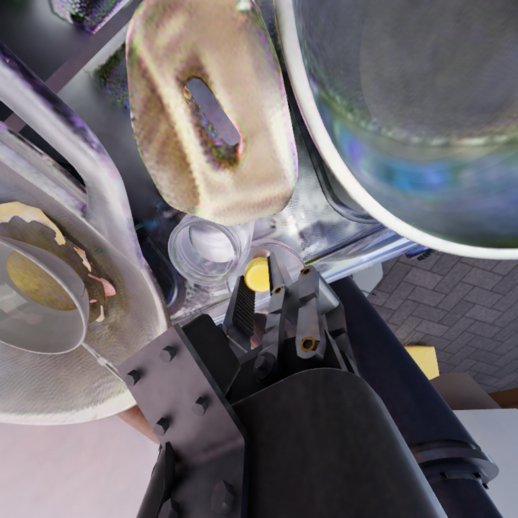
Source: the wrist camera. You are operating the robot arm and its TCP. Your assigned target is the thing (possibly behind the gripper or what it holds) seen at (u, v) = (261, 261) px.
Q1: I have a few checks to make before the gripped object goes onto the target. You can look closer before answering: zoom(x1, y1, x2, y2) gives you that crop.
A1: zoom(200, 230, 300, 330)
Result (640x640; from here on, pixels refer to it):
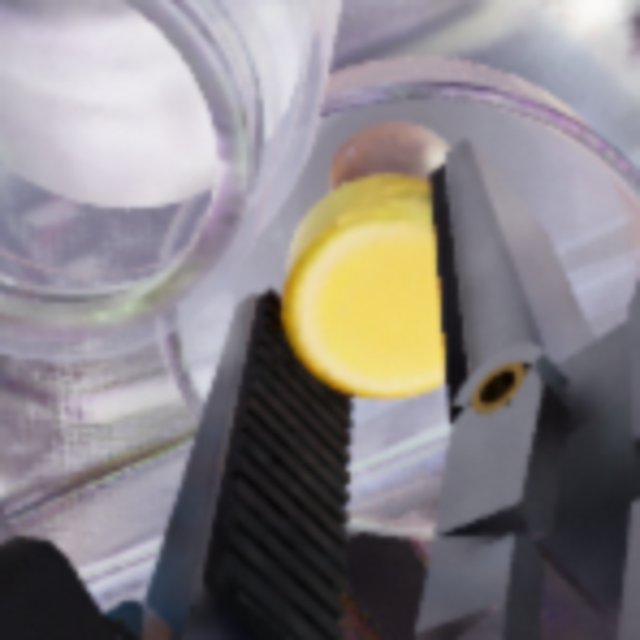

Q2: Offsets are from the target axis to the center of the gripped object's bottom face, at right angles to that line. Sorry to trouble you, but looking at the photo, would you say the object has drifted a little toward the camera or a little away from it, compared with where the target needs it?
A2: toward

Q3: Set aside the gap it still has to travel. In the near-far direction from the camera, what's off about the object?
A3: It's too near the camera.

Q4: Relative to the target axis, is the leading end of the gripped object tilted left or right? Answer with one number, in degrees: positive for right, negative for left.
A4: -4

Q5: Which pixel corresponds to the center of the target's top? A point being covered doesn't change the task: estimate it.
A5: (394, 203)

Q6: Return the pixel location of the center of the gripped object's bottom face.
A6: (387, 265)

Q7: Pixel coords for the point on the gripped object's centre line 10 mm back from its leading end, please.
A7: (389, 298)

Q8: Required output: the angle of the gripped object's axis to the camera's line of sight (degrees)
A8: 29°

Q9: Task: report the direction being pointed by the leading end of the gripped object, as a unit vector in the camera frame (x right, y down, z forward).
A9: [-0.03, -0.42, 0.91]

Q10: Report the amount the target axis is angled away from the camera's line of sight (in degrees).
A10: 27°

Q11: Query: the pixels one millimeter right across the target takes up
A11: 5.6

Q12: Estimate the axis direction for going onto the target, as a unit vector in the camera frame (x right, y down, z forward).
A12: [0.05, -0.44, 0.90]

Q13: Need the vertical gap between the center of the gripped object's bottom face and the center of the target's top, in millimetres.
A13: 29.1 mm

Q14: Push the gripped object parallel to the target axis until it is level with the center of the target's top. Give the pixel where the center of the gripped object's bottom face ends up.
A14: (393, 184)

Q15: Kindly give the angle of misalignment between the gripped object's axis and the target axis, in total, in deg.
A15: 4°
